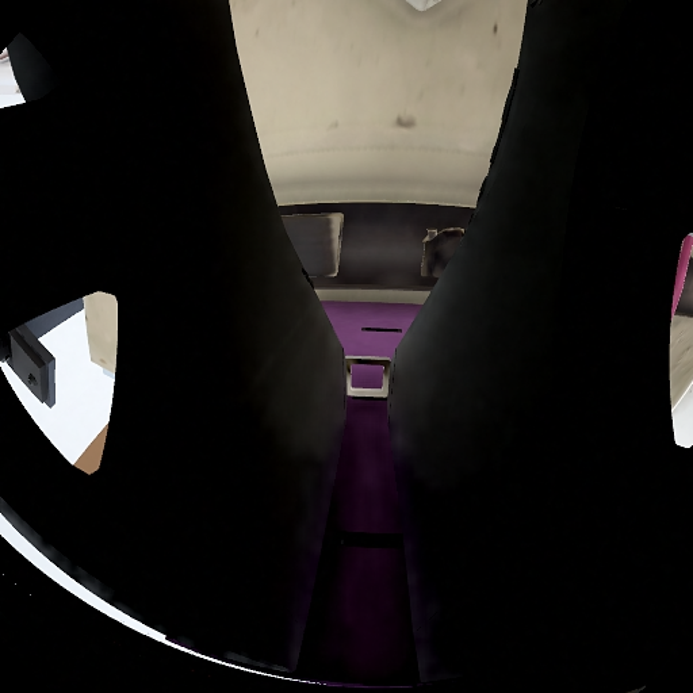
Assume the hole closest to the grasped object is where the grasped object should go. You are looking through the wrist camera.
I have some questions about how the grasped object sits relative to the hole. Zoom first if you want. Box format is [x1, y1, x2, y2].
[300, 300, 460, 460]
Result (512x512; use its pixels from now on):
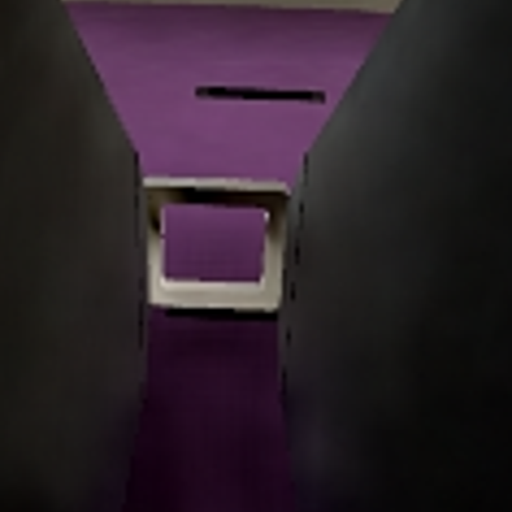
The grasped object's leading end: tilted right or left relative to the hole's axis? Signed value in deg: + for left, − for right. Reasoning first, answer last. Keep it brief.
Leading end at (211, 302)
10 mm back along its center line: (214, 215)
If it were straight, that would be at (214, 216)
The difference has a component of 0.5 px right
At about 10.87 px/mm, that's 0.5 / 10.87 = 0.0 mm
Its back end leans asin(0.0 / 10) = 0° that way
=> 0
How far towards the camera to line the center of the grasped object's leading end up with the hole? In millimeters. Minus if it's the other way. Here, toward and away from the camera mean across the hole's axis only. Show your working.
Leading end at (211, 302), hole at (260, 310)
Gap along the axis ≈ 3.1 mm
Pushed straight in, it lands at (210, 327)
Its miss has a component of 20.0 px closer to the camera
Scale that way ≈ 6.2 px/mm
Offset = 20.0 / 6.2 = 3.2 mm
=> -3.2
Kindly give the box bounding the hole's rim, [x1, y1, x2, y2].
[185, 297, 334, 322]
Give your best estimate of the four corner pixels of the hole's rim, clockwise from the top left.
(187, 297), (333, 304), (334, 322), (185, 315)
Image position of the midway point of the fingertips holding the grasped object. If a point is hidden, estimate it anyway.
(214, 178)
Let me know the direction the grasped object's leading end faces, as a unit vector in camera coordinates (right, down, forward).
[0.00, 0.89, 0.46]
